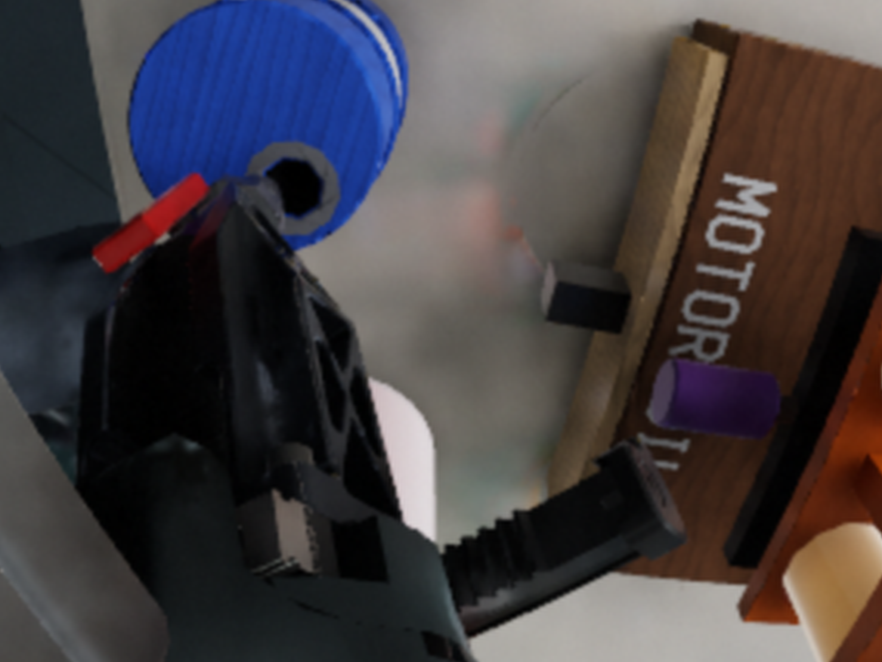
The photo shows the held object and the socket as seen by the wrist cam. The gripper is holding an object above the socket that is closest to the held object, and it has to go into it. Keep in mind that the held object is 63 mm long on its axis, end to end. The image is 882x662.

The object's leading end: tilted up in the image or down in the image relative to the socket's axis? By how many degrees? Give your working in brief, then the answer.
Leading end at (260, 195)
50 mm back along its center line: (191, 274)
If it were straight, that would be at (195, 276)
The difference has a component of 1.9 px up in the image
At about 5.32 px/mm, that's 1.9 / 5.32 = 0.4 mm
Its rear end leans asin(0.4 / 50) = 0° that way
=> 0°

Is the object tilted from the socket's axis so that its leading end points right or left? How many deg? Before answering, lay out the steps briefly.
Leading end at (260, 195)
50 mm back along its center line: (191, 274)
If it were straight, that would be at (195, 276)
The difference has a component of 3.2 px left
At about 5.46 px/mm, that's 3.2 / 5.46 = 0.6 mm
Its rear end leans asin(0.6 / 50) = 1° that way, so its leading end points right
=> 1° right

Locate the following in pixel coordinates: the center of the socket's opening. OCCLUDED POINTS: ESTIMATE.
(291, 188)

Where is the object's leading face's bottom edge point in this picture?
(261, 217)

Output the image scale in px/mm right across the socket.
4.3

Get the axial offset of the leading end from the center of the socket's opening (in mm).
1.0

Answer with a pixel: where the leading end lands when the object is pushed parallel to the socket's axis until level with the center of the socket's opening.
(261, 194)
